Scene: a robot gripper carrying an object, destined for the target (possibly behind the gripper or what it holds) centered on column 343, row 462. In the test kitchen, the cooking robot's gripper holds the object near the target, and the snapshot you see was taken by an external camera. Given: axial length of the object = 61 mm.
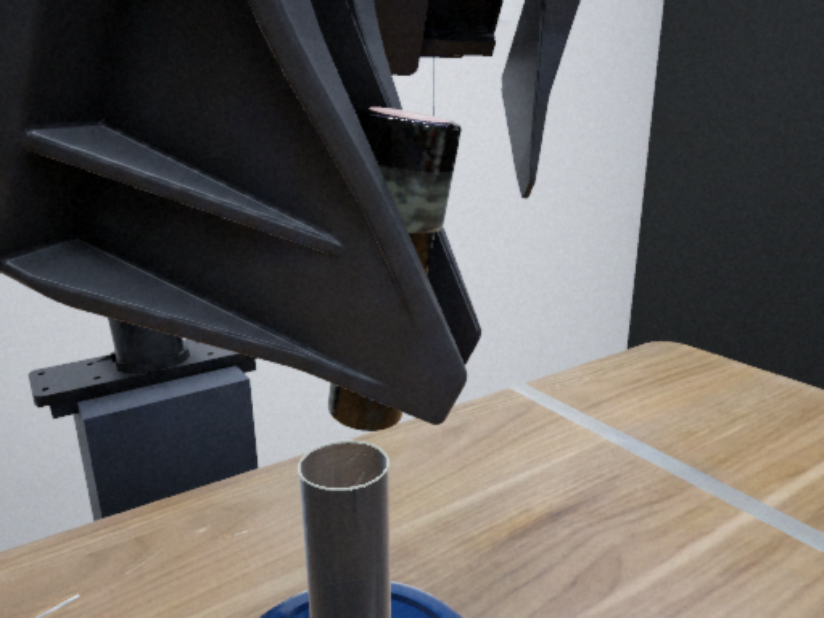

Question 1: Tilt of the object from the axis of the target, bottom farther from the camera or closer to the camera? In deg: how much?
Farther, 6°
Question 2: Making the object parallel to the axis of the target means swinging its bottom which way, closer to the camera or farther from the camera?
Closer
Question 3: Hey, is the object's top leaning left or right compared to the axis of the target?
Right
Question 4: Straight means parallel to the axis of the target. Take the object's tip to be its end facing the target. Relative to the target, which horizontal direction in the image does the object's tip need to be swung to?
Right
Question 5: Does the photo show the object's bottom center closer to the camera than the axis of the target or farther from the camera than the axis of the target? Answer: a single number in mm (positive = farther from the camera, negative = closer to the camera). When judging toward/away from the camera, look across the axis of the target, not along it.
4.4
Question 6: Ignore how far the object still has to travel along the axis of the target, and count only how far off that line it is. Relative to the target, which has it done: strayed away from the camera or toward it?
away
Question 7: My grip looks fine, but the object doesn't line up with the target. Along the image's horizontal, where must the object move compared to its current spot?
To the left of it.
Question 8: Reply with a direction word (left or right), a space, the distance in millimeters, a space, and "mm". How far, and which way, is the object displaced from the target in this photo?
right 4.9 mm
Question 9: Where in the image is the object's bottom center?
(365, 410)
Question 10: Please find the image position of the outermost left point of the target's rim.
(300, 465)
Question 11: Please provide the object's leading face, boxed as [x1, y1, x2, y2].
[327, 391, 402, 432]
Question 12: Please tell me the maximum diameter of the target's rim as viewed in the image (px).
86 px
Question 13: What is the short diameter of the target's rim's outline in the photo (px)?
46 px
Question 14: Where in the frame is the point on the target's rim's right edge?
(386, 460)
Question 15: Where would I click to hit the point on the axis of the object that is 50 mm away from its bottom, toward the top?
(400, 175)
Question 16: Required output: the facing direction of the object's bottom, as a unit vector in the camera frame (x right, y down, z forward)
[-0.16, 0.91, 0.38]
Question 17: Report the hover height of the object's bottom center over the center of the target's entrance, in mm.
9.5 mm
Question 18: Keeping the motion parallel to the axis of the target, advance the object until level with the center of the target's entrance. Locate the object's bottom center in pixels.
(366, 450)
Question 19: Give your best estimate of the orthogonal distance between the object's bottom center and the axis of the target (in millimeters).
6.6 mm
